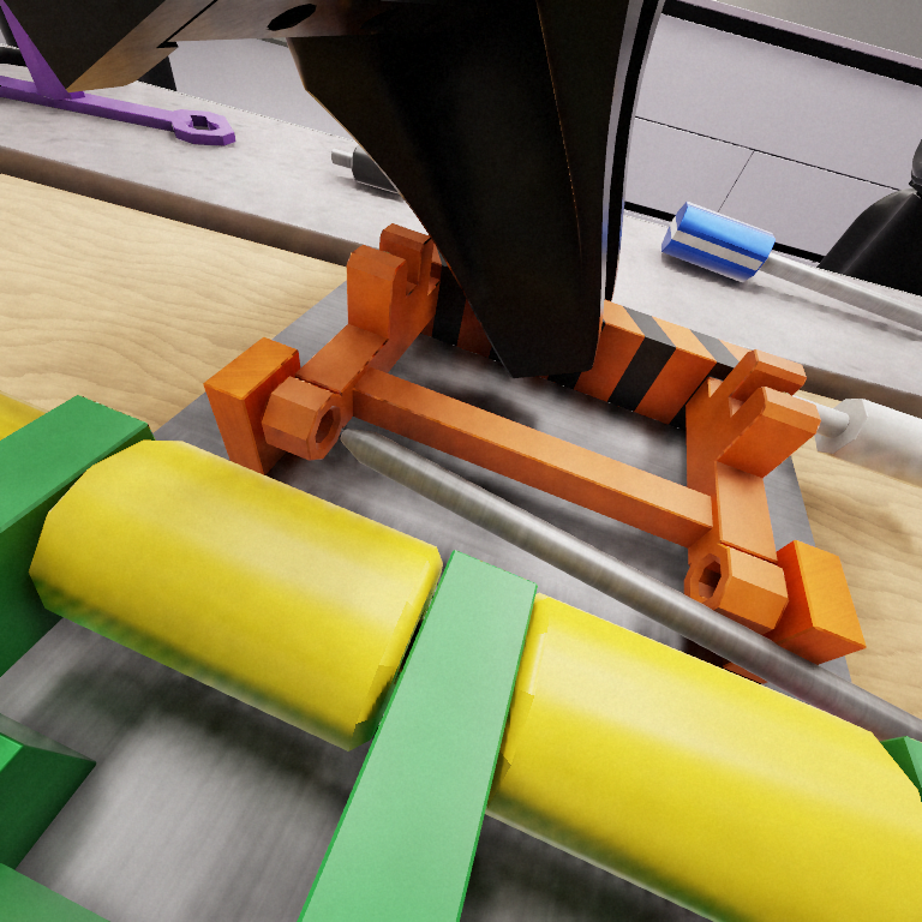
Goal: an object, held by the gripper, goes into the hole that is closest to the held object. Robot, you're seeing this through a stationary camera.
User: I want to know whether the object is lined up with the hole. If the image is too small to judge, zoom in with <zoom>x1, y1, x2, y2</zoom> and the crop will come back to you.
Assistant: <zoom>240, 320, 500, 580</zoom>
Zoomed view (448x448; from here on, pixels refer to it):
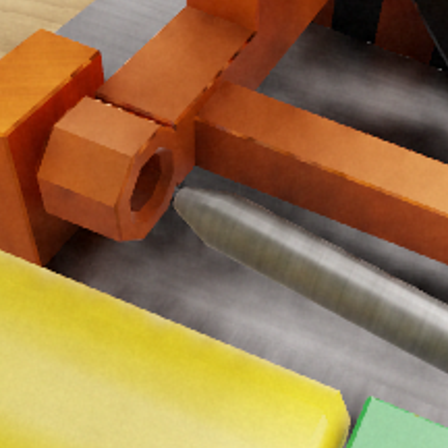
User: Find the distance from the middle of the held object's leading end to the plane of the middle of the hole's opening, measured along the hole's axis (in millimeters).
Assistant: 4.9
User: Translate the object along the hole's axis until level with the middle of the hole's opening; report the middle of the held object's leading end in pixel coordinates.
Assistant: (135, 179)
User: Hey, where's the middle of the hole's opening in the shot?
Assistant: (151, 185)
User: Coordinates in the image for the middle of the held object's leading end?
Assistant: (179, 196)
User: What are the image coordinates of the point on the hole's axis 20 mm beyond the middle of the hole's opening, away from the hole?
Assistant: (321, 253)
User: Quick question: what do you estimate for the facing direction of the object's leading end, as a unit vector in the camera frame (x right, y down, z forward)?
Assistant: [-0.88, -0.46, 0.09]
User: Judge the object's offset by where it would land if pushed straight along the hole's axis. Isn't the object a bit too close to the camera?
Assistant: Yes
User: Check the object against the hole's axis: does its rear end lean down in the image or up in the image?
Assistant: Down
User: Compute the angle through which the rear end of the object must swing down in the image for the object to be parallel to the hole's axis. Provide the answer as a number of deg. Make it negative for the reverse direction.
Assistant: -6
